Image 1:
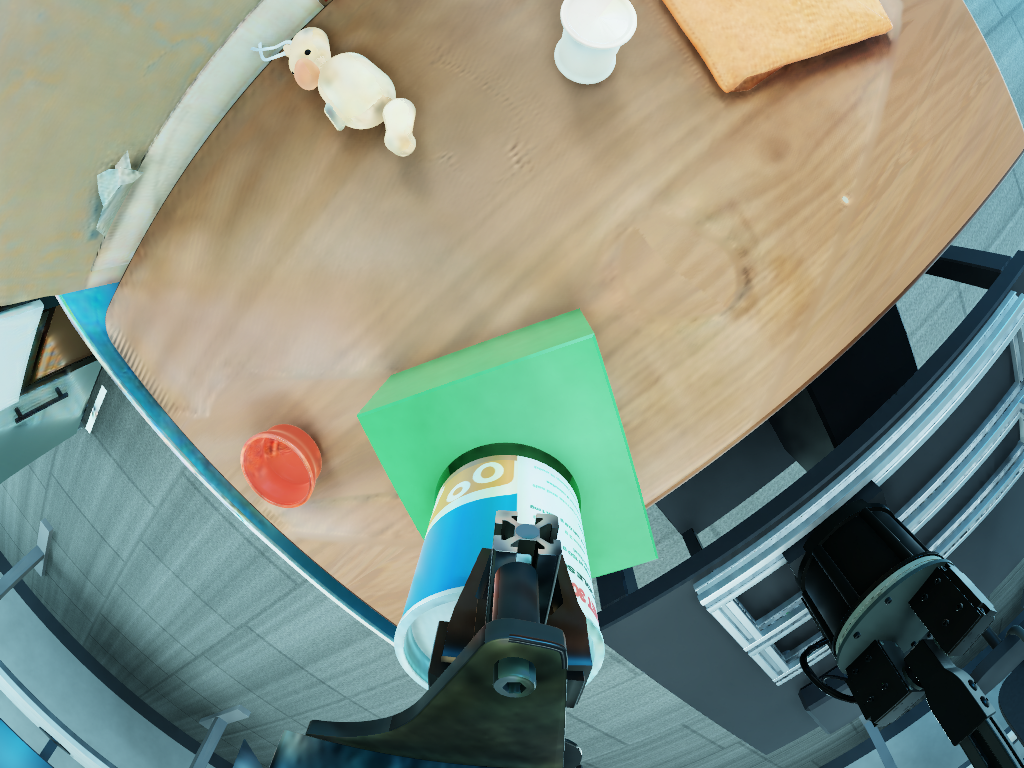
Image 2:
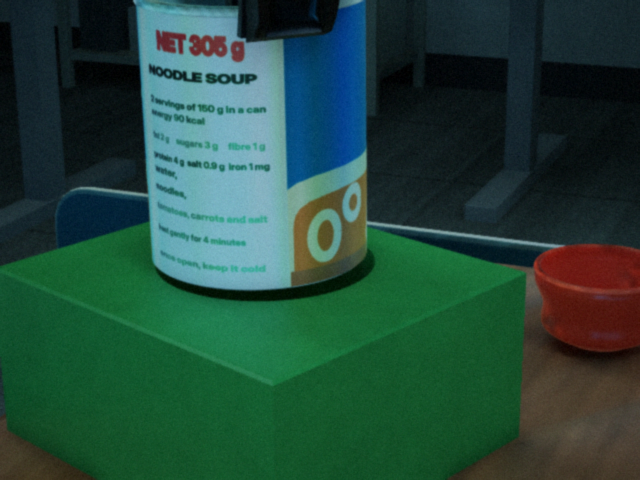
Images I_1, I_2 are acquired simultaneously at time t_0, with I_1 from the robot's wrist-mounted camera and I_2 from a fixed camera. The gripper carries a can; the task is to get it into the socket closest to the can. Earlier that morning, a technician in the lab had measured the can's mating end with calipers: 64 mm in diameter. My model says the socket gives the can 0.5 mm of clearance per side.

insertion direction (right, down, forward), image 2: [0.01, 0.94, 0.33]
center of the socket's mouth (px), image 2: (265, 260)
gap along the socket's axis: 1.5 mm
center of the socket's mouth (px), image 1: (507, 507)
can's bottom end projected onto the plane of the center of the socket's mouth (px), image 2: (259, 256)
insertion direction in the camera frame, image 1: [0.04, -0.33, 0.94]
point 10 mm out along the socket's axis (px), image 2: (264, 228)
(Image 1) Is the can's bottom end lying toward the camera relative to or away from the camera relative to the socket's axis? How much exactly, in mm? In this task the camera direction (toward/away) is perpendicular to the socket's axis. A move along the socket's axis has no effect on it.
away, 4.2 mm
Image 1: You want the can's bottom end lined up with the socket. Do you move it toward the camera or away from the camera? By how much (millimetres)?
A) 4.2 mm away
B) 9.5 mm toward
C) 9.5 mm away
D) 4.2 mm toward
D
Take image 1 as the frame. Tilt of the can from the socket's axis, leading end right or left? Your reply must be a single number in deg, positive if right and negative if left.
-1
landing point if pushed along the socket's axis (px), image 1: (507, 515)
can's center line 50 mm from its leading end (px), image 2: (254, 87)
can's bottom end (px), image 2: (259, 251)
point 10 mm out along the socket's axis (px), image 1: (506, 521)
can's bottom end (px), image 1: (507, 517)
